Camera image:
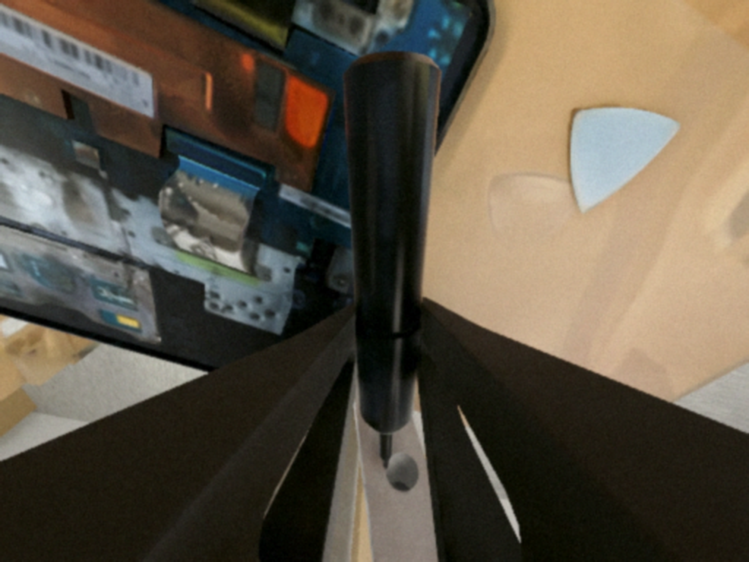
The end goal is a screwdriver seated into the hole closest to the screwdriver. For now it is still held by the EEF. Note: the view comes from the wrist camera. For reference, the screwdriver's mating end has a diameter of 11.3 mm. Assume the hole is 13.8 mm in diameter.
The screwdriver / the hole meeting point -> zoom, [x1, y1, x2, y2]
[300, 370, 450, 520]
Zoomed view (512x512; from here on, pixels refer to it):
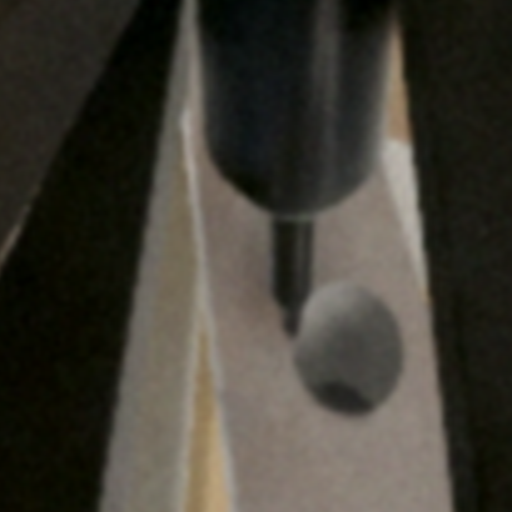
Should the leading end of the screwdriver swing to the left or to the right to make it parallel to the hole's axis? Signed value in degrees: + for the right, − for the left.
-1
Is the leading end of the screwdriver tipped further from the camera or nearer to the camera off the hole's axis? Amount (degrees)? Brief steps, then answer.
If it were straight, the screwdriver would be seen about 21° from end-on
It's seen about 27° from end-on
Its tail end leans 27 - 21 = 6° further from the camera, so its leading end points nearer to the camera
Answer: 6° nearer
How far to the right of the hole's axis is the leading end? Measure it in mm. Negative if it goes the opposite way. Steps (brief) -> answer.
Leading end at [290, 336], hole at [347, 345]
Gap along the axis ≈ 2.0 mm
Pushed straight in, it lands at [290, 343]
Its miss has a component of 56.7 px to the left
Scale that way ≈ 8.28 px/mm
Offset = 56.7 / 8.28 = 6.8 mm
Answer: -6.8
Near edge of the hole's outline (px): [343, 415]
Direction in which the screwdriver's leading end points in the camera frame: [0.01, 0.90, 0.44]
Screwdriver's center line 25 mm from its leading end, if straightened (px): [294, 231]
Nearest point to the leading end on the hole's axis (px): [347, 337]
